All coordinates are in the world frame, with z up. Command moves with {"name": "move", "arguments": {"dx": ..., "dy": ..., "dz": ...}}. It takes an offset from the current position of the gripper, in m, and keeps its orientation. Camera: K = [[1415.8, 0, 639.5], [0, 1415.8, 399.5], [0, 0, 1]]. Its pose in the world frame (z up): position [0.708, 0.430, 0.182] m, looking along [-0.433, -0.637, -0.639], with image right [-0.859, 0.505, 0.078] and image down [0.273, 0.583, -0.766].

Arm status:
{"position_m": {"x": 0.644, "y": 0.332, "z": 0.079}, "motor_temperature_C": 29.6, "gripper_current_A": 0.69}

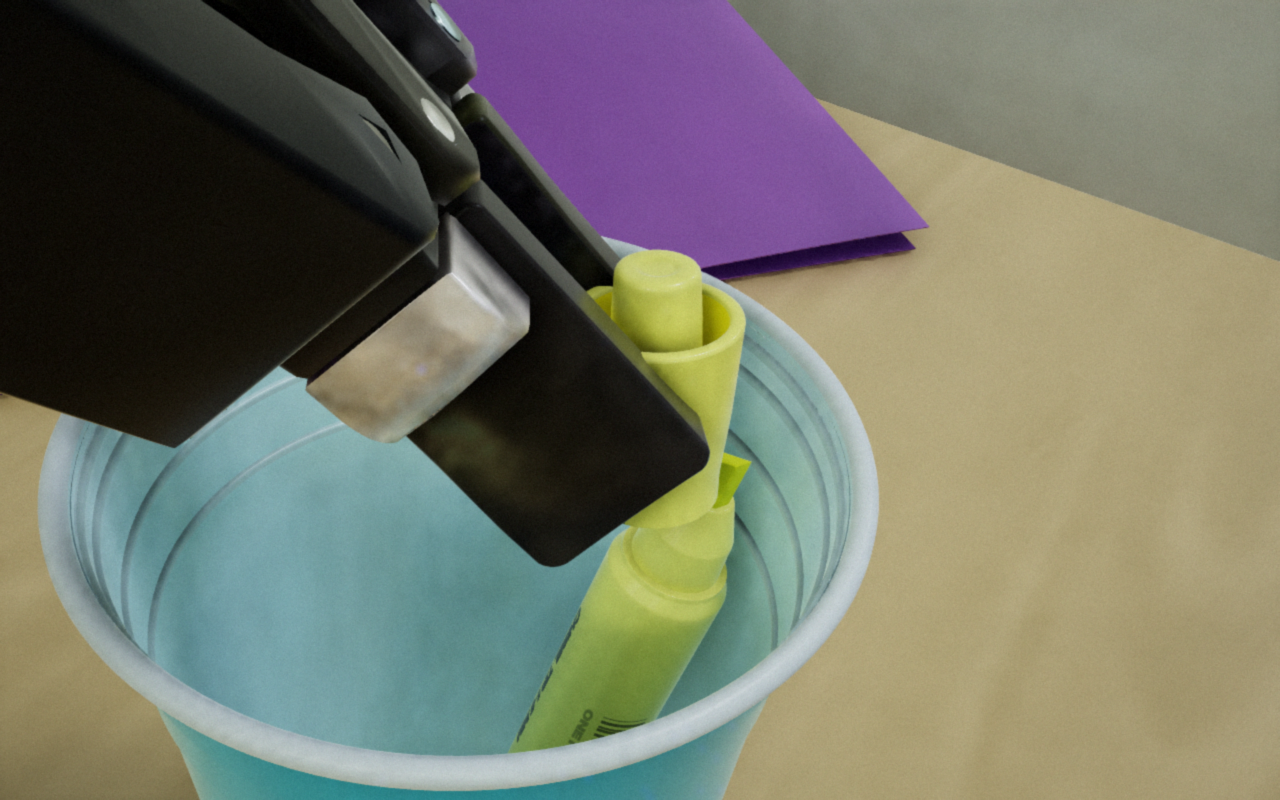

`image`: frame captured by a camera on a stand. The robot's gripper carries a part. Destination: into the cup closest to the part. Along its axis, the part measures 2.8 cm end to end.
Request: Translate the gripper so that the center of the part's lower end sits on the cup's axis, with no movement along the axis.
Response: {"name": "move", "arguments": {"dx": 0.013, "dy": -0.019, "dz": 0.000}}
